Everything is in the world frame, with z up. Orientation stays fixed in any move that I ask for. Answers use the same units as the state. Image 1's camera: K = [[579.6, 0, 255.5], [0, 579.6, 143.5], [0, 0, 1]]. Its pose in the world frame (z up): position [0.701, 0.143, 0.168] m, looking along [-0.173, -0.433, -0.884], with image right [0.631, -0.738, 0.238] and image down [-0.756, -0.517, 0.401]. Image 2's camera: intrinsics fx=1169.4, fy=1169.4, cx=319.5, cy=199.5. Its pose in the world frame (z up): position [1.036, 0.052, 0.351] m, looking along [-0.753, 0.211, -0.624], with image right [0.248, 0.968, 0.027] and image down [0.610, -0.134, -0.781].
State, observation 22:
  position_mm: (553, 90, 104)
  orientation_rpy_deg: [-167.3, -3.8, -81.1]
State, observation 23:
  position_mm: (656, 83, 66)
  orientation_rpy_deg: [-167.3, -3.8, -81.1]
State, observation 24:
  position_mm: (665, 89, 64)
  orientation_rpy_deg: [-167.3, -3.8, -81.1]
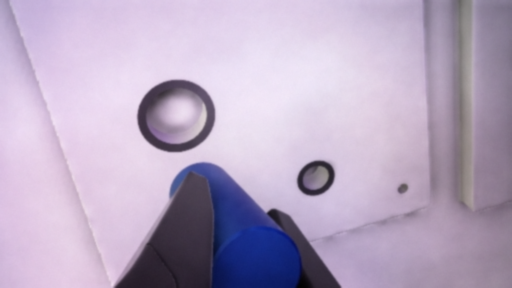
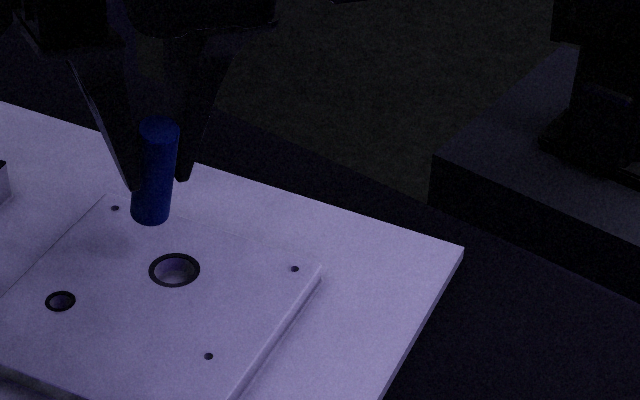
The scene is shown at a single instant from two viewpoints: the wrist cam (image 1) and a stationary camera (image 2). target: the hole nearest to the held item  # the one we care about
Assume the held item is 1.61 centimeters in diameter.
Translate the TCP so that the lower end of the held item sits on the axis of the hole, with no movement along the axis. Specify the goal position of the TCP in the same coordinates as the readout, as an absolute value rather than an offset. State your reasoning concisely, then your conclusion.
Now at (665, 89, 64)
Move by (6, 8, 0)
x: 665 + 6 = 671
y: 89 + 8 = 97
z: 64 + 0 = 64
Answer: (671, 97, 64)

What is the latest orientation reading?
[-167.3, -3.8, -81.1]
